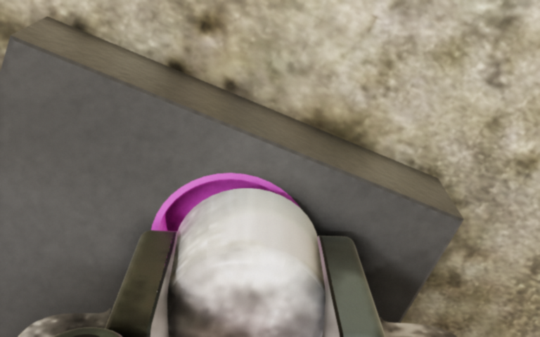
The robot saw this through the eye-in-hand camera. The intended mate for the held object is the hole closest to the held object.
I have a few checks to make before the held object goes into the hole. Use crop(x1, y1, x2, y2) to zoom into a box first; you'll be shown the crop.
crop(120, 47, 410, 337)
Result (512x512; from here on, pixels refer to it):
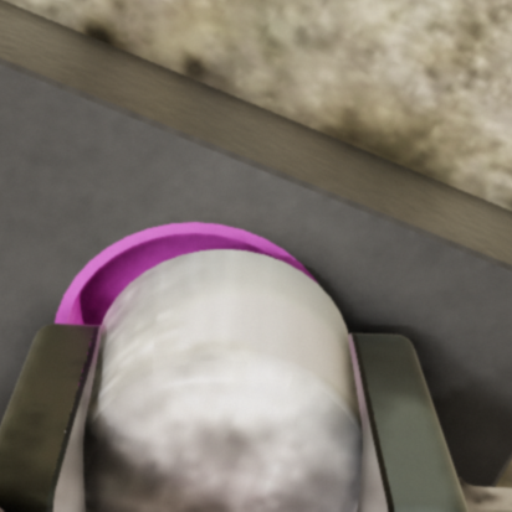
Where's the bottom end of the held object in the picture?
(223, 362)
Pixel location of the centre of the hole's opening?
(196, 354)
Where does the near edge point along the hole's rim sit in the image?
(204, 233)
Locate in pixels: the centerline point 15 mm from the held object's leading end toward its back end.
(223, 445)
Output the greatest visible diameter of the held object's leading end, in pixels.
256
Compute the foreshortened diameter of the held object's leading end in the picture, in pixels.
214
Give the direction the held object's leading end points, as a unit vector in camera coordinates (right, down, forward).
[-0.03, -0.44, 0.90]
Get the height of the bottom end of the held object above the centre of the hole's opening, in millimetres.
5
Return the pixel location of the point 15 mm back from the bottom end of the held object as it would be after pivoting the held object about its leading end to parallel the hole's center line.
(219, 438)
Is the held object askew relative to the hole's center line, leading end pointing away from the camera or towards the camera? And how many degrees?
3° towards
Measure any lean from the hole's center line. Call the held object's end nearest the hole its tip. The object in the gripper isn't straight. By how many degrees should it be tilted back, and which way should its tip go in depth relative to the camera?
3°, tip away from the camera
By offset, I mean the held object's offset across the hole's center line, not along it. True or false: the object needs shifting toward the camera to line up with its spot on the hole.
False
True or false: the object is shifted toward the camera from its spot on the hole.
True
